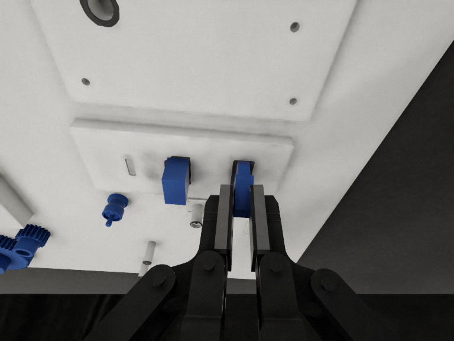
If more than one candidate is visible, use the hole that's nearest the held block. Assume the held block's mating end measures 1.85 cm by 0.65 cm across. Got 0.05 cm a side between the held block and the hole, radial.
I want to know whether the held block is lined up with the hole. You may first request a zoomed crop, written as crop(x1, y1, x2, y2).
crop(190, 120, 300, 230)
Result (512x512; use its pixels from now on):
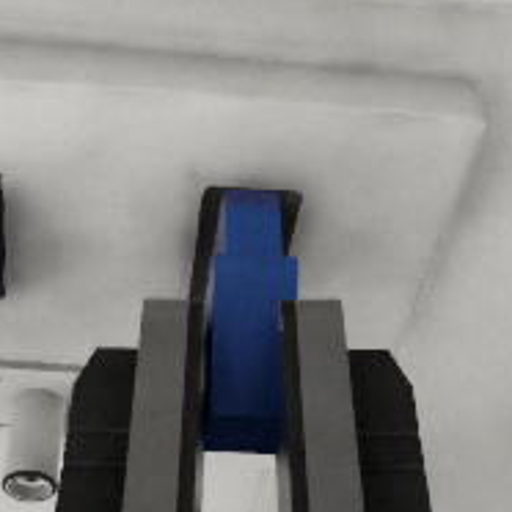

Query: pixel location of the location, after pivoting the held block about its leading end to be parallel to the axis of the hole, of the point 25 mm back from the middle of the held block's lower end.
(247, 402)

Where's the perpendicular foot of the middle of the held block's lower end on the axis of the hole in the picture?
(240, 266)

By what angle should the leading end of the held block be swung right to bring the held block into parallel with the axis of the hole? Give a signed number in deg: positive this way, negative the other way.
-1

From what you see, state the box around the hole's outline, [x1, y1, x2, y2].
[202, 200, 282, 307]

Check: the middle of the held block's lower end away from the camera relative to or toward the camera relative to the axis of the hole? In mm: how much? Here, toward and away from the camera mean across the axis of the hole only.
toward, 5.8 mm

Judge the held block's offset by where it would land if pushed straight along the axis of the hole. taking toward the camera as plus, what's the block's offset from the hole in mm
+5.8 mm

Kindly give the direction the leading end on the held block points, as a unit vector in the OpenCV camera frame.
[0.02, -0.83, 0.56]

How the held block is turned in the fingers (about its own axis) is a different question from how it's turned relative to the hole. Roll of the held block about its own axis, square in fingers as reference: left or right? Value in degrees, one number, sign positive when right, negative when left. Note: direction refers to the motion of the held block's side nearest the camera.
6

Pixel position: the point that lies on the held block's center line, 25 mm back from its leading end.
(245, 422)

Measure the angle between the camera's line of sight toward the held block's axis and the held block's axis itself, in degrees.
56°

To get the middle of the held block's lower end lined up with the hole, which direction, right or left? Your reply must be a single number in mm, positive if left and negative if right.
0.2

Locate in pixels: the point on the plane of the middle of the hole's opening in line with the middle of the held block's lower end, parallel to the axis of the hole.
(241, 224)

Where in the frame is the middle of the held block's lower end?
(242, 234)

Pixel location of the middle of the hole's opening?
(240, 256)

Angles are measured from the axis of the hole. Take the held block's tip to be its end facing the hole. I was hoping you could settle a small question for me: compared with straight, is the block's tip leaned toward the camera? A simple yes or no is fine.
Yes
